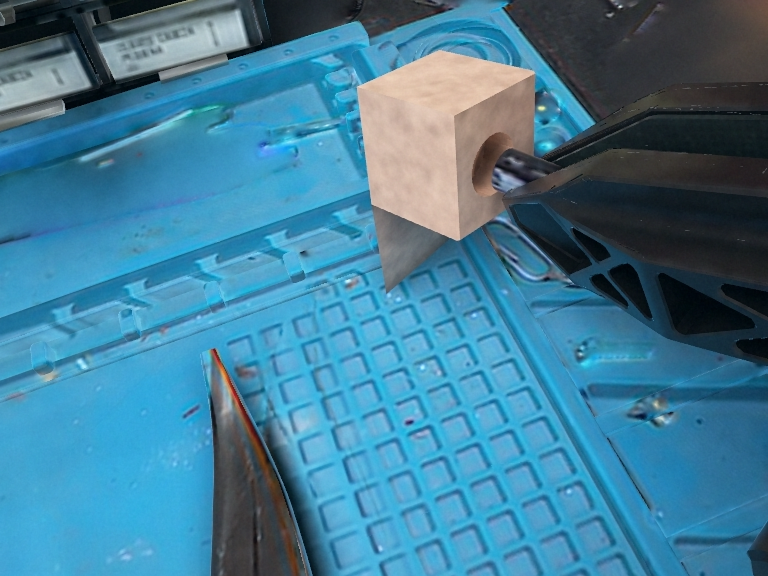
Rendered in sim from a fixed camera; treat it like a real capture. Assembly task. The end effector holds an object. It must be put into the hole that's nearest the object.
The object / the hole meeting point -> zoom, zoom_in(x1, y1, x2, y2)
zoom_in(440, 110, 550, 220)
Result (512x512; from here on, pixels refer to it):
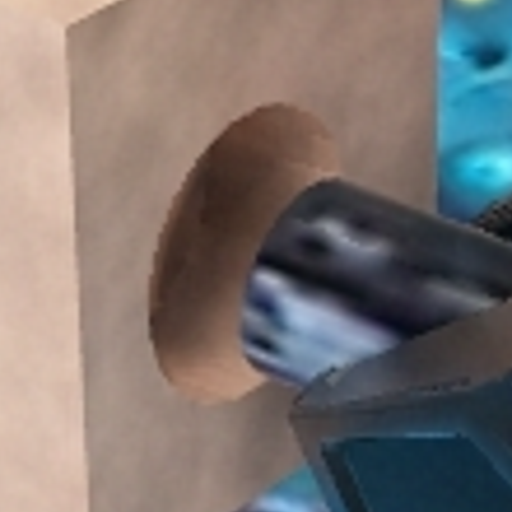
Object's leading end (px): (304, 277)
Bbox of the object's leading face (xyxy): [239, 177, 366, 375]
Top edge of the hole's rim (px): (301, 104)
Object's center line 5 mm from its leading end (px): (404, 318)
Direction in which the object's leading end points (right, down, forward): [-0.72, -0.42, 0.55]
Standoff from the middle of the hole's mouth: 3 mm
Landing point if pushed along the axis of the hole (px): (246, 258)

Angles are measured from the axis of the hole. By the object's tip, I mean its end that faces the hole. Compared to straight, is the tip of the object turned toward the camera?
Yes

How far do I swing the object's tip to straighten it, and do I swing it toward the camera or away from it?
4°, away from the camera
